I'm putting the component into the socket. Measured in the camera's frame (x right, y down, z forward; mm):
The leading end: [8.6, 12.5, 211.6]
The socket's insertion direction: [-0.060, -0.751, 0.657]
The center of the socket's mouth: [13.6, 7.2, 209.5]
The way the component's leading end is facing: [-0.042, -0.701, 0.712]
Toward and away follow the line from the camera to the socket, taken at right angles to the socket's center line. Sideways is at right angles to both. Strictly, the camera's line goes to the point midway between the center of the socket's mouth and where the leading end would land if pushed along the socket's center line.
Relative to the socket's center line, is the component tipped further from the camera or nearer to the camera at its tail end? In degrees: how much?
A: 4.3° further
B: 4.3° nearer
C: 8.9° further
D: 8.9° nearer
B
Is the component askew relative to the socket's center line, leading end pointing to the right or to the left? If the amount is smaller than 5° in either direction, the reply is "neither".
neither
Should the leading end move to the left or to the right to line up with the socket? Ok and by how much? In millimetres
5.7 mm right
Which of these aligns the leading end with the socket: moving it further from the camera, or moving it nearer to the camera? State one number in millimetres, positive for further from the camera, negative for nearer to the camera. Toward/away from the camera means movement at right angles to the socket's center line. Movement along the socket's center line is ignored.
-4.4
